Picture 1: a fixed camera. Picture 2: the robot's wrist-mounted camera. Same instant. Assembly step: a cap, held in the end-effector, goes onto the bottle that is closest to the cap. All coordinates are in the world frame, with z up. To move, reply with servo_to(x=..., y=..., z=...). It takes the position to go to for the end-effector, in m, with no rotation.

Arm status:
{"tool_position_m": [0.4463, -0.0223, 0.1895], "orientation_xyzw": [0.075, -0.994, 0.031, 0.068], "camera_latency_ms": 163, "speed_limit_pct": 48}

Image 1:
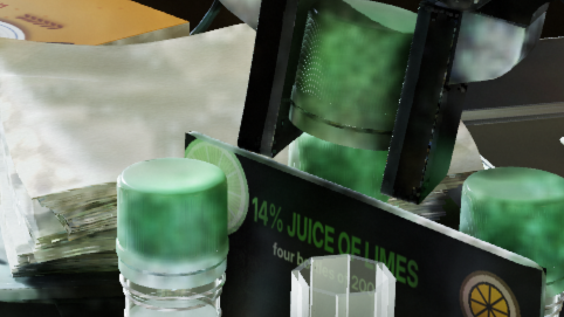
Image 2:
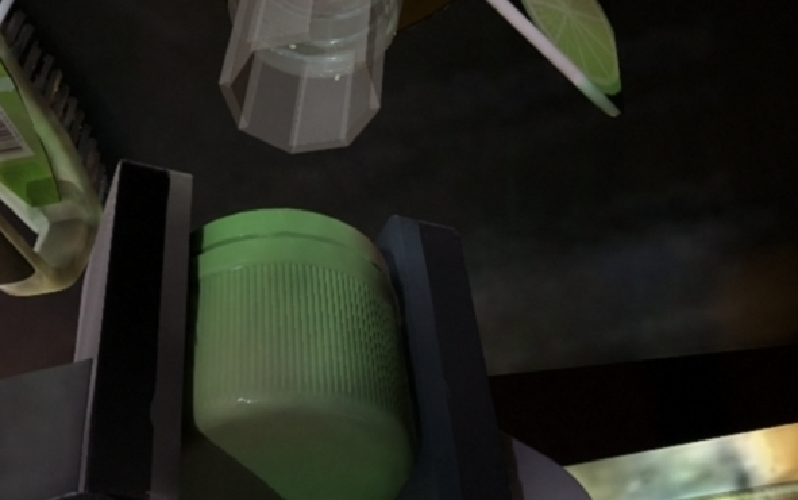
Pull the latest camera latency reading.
163 ms
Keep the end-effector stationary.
servo_to(x=0.4463, y=-0.0223, z=0.1895)
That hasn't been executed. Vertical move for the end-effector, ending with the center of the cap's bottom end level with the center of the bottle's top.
servo_to(x=0.4463, y=-0.0223, z=0.1582)
